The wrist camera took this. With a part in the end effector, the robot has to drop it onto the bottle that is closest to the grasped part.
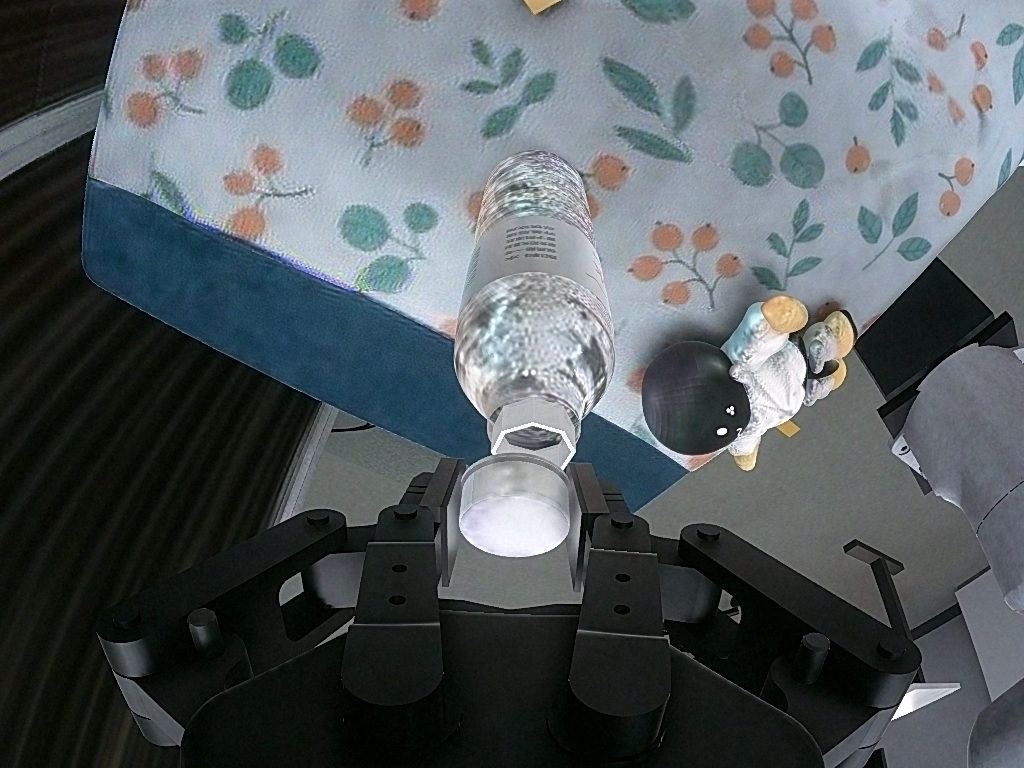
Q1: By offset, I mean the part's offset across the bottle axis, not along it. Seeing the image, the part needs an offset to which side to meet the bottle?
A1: The right

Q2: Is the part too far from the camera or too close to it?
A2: Too close to the camera, by 0.9 mm.

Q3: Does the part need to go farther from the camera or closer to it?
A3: Farther from the camera, by 0.9 mm.

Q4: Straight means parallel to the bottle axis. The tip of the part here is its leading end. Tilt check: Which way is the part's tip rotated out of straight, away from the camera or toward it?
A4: The tip is rotated 2° away from the camera.

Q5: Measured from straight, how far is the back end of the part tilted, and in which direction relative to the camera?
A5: 2°, toward the camera
